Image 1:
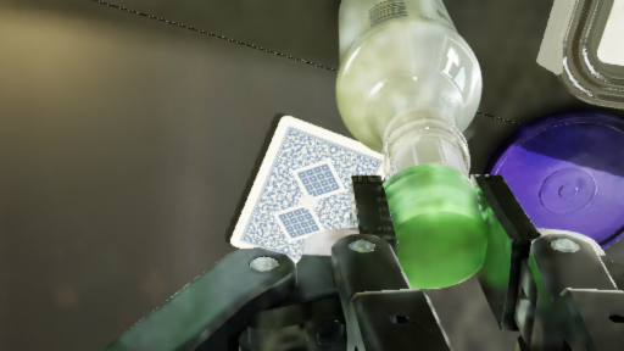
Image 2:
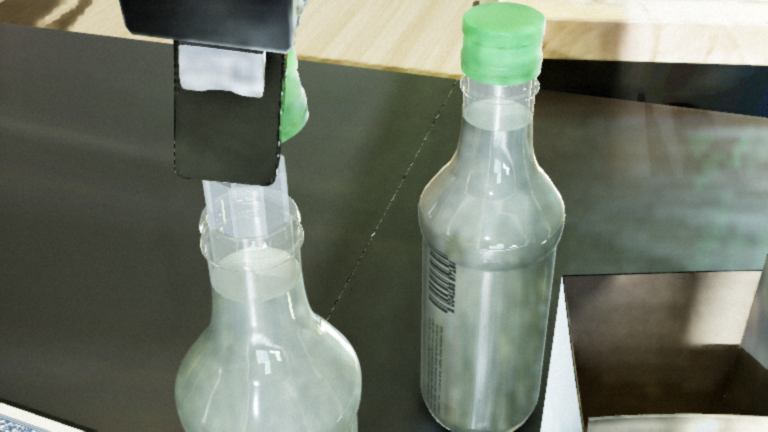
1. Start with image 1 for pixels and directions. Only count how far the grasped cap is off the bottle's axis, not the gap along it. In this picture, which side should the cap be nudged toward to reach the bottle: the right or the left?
It should be nudged toward the right.
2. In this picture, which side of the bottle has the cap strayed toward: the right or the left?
It has strayed toward the left.
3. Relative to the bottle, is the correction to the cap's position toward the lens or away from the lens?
Away from the lens
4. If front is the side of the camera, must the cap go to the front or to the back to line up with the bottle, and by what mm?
To the back, 3.8 mm.
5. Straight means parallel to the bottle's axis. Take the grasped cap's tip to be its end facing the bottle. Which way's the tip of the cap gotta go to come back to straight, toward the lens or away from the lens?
Away
